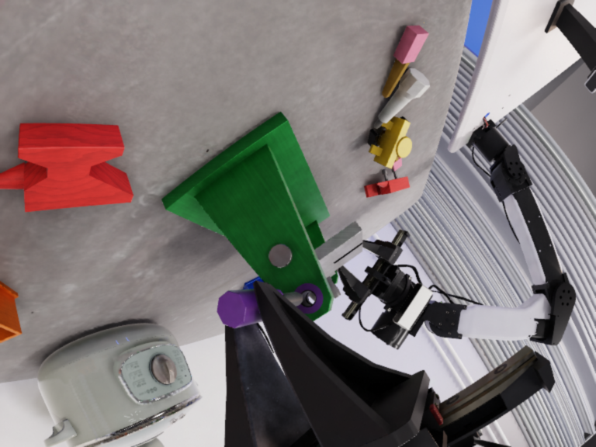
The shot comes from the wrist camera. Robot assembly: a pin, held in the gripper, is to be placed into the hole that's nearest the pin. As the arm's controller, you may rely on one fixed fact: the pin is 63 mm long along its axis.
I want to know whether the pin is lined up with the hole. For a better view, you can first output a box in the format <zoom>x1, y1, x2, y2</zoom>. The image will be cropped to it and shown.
<zoom>260, 240, 360, 340</zoom>
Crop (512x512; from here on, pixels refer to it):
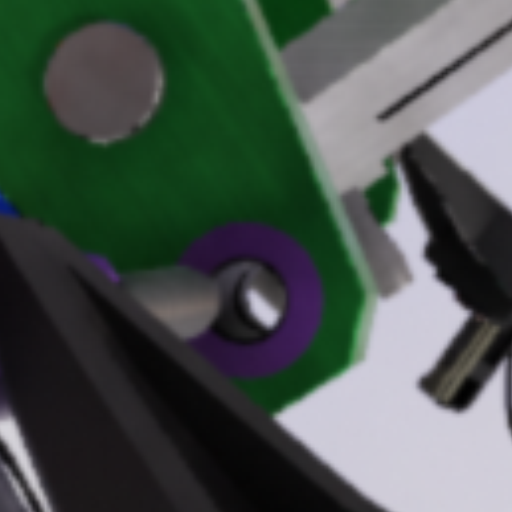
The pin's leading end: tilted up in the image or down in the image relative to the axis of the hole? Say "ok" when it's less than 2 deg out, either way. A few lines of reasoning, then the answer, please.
Leading end at (197,299)
10 mm back along its center line: (158,306)
If it were straight, that would be at (176,300)
The difference has a component of 6.2 px down in the image
At about 9.4 px/mm, that's 6.2 / 9.4 = 0.7 mm
Its tail end leans asin(0.7 / 10) = 4° that way, so its leading end points up in the image
So: Up
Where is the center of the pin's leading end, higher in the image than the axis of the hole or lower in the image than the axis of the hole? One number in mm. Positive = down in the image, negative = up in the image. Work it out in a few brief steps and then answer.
Leading end at (197,299), hole at (245,300)
Gap along the axis ≈ 4.3 mm
Pushed straight in, it lands at (206,298)
Its miss has a component of 1.6 px up in the image
Scale that way ≈ 8.7 px/mm
Offset = 1.6 / 8.7 = 0.2 mm
So: -0.2
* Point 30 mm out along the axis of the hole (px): (182,305)
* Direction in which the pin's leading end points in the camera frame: [0.42, 0.15, 0.90]
